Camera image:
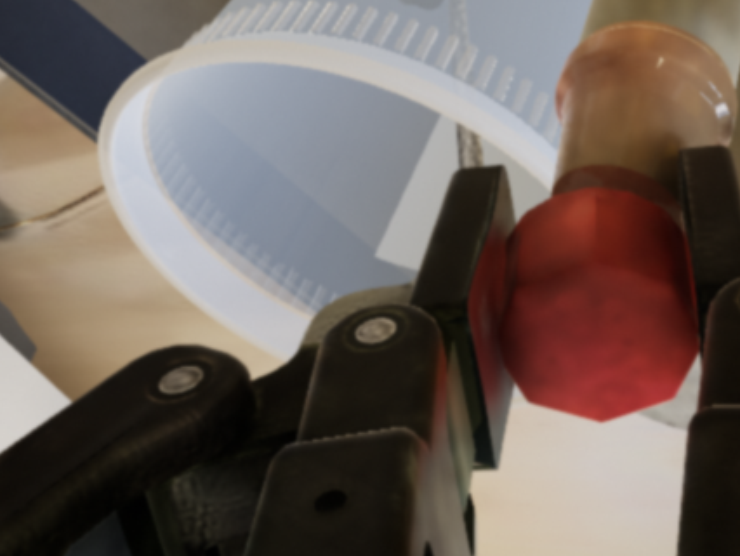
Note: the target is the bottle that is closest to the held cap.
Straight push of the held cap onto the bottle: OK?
No. Tilt the held cap's rear end 10° to the left and 16° away from the viewer, pivoting on its leading end. Then push it straight on.
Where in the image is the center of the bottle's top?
[616, 211]
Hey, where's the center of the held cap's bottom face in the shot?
[597, 266]
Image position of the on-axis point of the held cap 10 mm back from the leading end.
[597, 320]
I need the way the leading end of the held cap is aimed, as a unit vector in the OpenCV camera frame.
[0.04, -0.50, 0.86]
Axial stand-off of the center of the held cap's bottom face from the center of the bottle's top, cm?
0.96 cm
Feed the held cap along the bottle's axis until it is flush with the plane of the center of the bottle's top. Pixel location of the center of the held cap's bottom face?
[613, 209]
